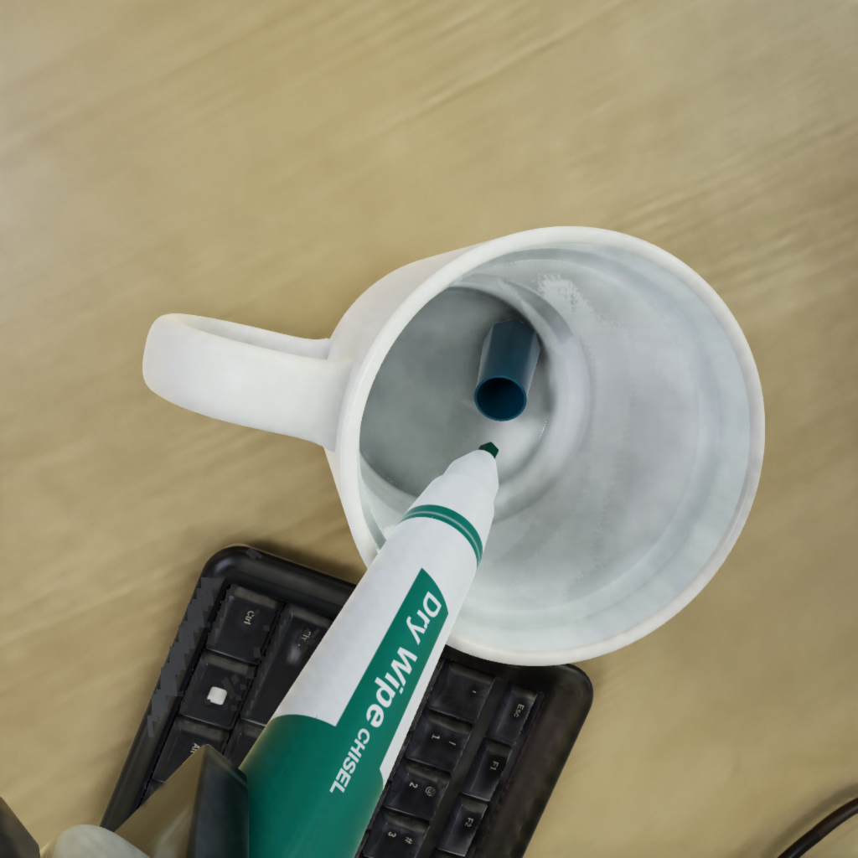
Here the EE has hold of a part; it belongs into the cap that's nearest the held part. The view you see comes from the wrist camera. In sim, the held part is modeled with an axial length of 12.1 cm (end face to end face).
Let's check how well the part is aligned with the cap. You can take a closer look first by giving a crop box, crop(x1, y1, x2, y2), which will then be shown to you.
crop(420, 330, 620, 530)
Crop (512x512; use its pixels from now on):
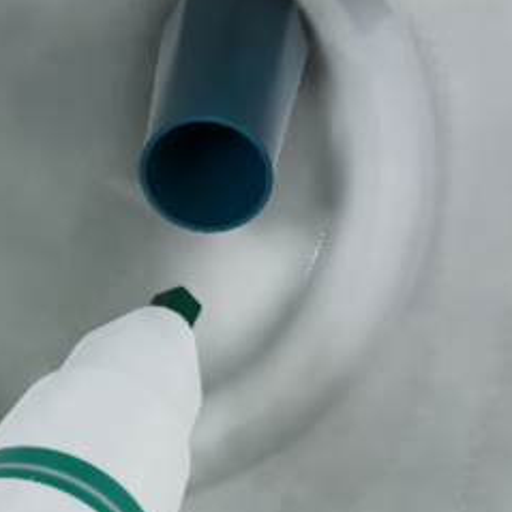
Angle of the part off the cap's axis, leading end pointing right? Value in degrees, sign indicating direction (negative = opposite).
+8.9
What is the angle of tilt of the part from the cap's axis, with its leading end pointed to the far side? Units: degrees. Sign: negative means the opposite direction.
+0.2
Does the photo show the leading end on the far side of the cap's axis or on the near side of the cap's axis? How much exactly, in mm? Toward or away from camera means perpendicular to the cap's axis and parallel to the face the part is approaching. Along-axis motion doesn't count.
Near side, 3.1 mm
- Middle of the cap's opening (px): [205, 175]
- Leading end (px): [175, 299]
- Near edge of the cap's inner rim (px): [217, 122]
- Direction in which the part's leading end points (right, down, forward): [0.34, -0.48, 0.81]
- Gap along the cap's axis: 29.0 mm
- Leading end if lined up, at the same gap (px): [172, 326]
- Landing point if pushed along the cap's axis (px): [208, 150]
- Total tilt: 8.9 degrees
